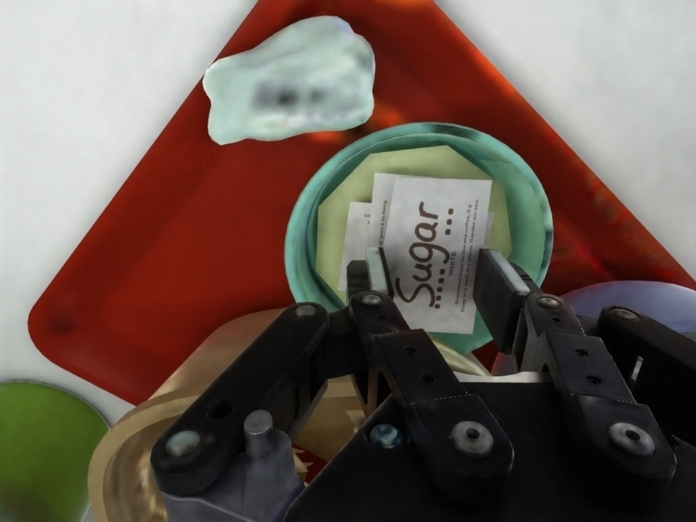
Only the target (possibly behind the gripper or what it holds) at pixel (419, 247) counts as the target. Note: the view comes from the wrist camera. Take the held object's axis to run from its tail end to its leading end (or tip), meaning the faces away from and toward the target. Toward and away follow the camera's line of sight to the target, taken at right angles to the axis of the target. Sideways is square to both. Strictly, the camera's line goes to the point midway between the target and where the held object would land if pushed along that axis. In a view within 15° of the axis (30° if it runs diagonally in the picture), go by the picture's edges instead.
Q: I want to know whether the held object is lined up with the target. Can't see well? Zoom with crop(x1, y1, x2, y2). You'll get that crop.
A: crop(330, 120, 600, 390)
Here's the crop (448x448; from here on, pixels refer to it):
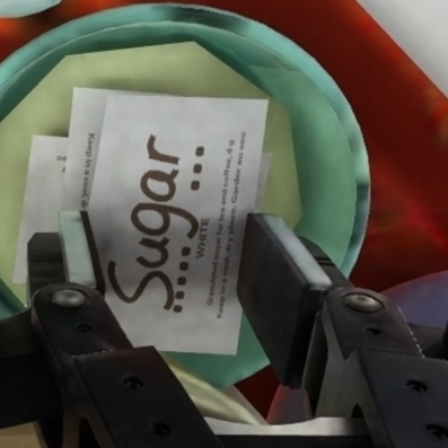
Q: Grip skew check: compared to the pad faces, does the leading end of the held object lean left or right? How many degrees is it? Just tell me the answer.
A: right, 1 degree
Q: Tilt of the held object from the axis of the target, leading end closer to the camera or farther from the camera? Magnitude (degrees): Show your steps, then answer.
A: If it were straight, the held object would be seen about 29° from end-on
It's seen about 30° from end-on
Its tail end leans 30 - 29 = 1° farther from the camera, so its leading end points closer to the camera
Answer: closer, 1 degree
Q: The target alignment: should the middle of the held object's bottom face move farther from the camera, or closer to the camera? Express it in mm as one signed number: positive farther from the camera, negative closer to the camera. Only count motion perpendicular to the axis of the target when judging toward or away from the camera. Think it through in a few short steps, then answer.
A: Leading end at (167, 235), target at (148, 211)
Gap along the axis ≈ 17.8 mm
Pushed straight on, it lands at (153, 202)
Its miss has a component of 6.0 px closer to the camera
Scale that way ≈ 3.58 px/mm
Offset = 6.0 / 3.58 = 1.7 mm
Answer: 1.7
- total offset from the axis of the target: 2.6 mm
